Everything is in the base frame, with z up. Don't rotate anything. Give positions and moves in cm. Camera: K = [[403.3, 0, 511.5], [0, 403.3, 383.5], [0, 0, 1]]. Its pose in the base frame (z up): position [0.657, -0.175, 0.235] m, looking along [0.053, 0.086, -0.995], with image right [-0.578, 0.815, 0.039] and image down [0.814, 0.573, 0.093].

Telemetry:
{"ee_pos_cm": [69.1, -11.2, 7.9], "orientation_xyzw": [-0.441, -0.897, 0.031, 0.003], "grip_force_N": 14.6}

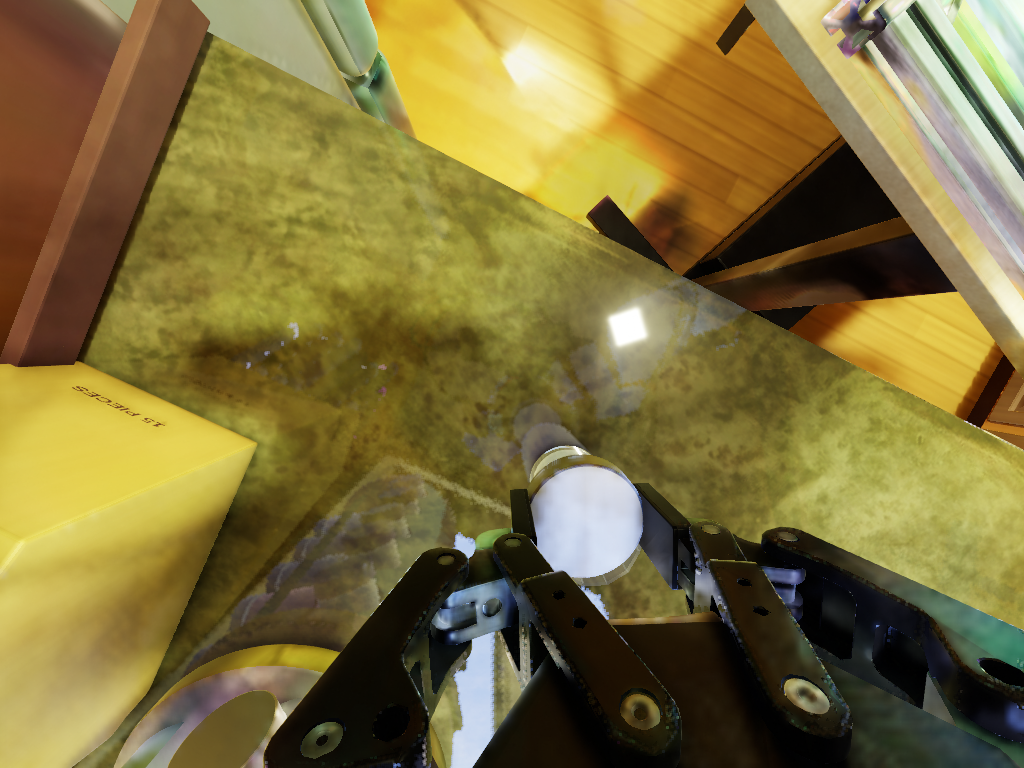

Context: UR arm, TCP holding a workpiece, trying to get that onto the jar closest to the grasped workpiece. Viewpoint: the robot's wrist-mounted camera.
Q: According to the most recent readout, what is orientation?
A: [-0.441, -0.897, 0.031, 0.003]
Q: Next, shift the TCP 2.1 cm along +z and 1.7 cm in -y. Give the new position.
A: [69.1, -12.9, 10.0]
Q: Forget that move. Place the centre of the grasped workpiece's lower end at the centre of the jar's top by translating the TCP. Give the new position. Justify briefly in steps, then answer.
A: Now at [69.1, -11.2, 7.9]
Move by [0.8, 1.5, -0.3]
x: 69.1 + 0.8 = 69.9
y: -11.2 + 1.5 = -9.7
z: 7.9 - 0.3 = 7.6
So: [69.9, -9.7, 7.6]
